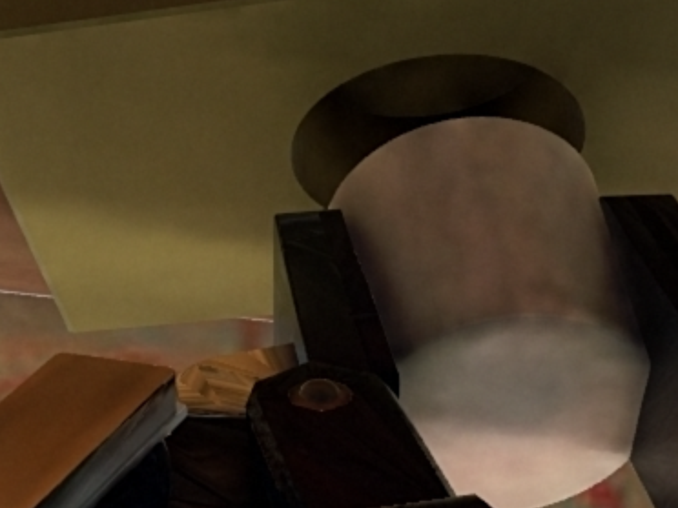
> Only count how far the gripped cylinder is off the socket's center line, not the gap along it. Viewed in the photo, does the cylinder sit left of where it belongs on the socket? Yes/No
No

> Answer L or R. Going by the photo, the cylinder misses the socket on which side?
R

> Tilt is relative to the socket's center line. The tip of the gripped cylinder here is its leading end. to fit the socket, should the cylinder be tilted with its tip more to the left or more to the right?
right

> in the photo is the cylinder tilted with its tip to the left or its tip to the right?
left

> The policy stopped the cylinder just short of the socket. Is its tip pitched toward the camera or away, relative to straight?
Its tip is pitched away from the camera.
